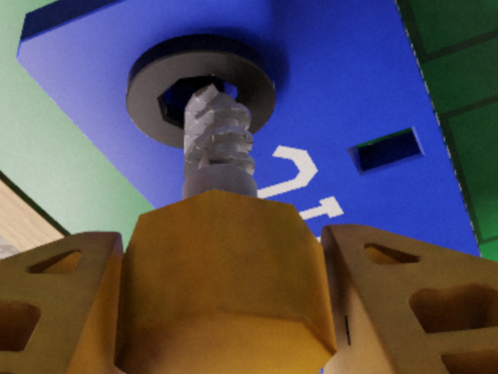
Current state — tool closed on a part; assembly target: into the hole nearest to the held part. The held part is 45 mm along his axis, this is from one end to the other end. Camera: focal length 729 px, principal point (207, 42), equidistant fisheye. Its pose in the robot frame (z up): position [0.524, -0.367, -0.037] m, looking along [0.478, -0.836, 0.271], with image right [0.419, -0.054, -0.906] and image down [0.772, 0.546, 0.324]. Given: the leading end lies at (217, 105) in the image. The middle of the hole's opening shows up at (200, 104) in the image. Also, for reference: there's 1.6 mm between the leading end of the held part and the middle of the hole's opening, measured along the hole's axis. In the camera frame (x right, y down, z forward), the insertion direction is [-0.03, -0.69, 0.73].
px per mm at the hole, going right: 6.3
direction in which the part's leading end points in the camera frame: [-0.01, -0.60, 0.80]
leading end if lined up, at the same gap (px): (200, 112)

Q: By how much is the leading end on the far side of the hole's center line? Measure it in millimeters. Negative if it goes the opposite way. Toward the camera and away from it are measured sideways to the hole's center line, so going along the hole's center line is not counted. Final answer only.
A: -1.5

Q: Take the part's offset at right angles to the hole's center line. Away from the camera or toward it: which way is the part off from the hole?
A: toward

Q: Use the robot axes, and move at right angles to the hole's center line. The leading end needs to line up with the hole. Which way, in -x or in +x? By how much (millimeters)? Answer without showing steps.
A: +x, 0.4 mm

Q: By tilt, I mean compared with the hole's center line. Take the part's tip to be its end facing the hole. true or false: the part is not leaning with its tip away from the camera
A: false

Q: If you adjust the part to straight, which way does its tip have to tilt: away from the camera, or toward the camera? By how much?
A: Toward the camera, 6 degrees

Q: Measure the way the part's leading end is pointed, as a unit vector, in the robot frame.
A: [-0.09, -1.00, 0.03]

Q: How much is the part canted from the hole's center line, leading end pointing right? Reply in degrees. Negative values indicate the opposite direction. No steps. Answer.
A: 1

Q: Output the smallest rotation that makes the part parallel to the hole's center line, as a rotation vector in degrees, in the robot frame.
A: [2, 0, -6]

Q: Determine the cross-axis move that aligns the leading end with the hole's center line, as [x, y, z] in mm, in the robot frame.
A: [0.4, -0.1, 3.0]
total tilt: 6 degrees
